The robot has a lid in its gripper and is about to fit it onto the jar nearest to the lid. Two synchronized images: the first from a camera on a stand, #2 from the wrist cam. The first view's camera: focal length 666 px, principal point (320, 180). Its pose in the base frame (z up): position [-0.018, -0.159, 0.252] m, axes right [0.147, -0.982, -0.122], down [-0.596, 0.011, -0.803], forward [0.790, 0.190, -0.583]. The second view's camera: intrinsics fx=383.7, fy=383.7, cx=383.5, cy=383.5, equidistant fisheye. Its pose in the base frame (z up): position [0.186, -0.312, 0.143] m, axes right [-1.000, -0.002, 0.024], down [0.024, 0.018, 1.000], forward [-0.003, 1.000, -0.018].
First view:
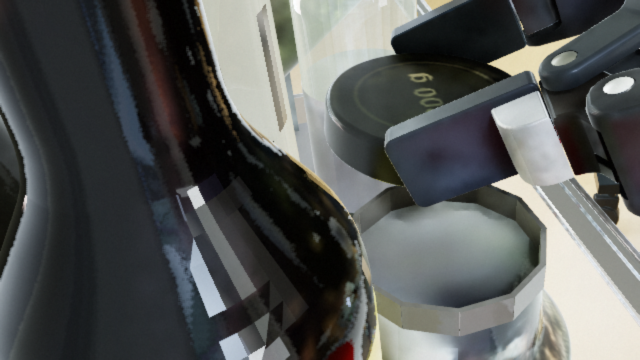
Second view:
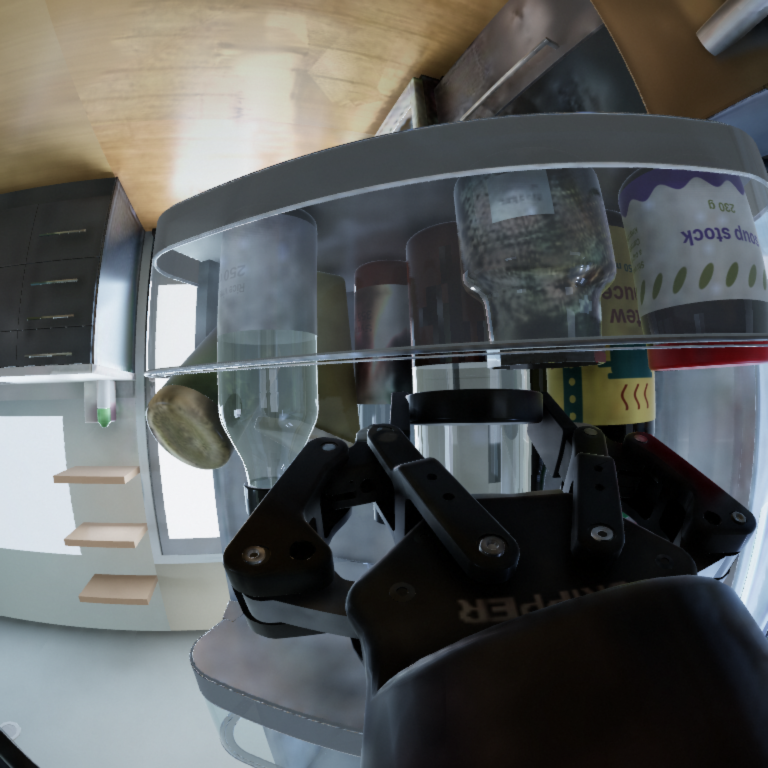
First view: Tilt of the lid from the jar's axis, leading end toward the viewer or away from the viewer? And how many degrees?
Toward, 2 deg
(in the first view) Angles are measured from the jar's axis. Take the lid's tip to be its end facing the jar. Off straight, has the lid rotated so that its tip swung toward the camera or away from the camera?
Toward the camera
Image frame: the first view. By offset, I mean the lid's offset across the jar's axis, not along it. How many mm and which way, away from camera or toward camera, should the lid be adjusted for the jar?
32 mm toward the camera.
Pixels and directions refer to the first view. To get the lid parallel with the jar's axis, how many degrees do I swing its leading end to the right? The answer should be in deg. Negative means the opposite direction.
6
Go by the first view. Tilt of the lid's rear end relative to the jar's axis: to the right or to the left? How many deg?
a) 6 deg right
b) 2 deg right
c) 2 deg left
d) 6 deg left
a
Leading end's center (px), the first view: (425, 131)
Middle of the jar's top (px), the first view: (443, 235)
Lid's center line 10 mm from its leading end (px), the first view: (428, 100)
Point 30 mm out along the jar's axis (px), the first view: (441, 138)
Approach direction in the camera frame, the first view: [0.12, 0.80, 0.58]
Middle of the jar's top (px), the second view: (546, 366)
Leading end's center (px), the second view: (473, 396)
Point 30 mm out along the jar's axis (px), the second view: (547, 436)
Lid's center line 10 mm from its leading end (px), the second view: (473, 419)
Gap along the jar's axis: 12 mm
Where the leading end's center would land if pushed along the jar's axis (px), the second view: (472, 368)
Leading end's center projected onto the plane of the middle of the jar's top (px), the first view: (427, 164)
